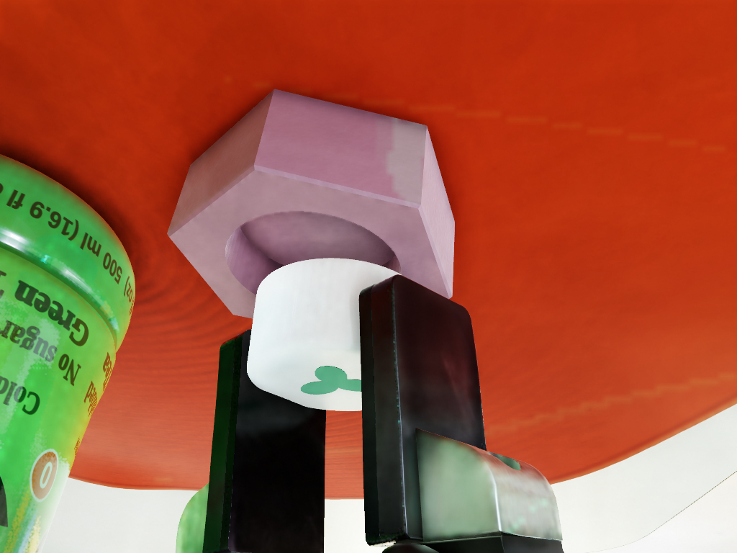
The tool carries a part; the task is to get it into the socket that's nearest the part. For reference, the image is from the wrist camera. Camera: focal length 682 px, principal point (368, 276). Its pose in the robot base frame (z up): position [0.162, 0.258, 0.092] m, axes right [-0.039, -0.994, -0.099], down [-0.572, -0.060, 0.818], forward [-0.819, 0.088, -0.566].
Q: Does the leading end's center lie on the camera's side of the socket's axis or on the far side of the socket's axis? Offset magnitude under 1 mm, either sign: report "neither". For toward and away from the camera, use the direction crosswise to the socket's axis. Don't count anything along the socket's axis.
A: far side

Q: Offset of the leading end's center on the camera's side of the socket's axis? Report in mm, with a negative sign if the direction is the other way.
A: -3

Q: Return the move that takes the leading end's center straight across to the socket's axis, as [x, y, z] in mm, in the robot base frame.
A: [3.8, 5.3, 0.0]

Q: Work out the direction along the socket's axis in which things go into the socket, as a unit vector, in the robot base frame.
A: [0.00, 0.00, -1.00]

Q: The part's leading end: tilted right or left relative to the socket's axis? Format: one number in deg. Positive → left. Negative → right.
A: +3.5

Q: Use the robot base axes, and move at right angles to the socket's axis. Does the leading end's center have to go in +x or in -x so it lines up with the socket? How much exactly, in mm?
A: 4 mm +x

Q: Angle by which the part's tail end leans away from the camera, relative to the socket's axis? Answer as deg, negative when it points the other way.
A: +3.9

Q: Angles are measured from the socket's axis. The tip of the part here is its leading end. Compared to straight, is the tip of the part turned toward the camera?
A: Yes

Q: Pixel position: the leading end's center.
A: (341, 299)

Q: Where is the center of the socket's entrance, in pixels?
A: (313, 268)

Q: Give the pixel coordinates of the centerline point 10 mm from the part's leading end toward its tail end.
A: (337, 349)

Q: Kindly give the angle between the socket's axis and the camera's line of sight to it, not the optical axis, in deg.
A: 55.5

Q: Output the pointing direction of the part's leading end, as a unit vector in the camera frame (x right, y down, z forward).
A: [0.05, -0.86, 0.50]

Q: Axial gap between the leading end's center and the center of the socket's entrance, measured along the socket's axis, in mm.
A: 4 mm
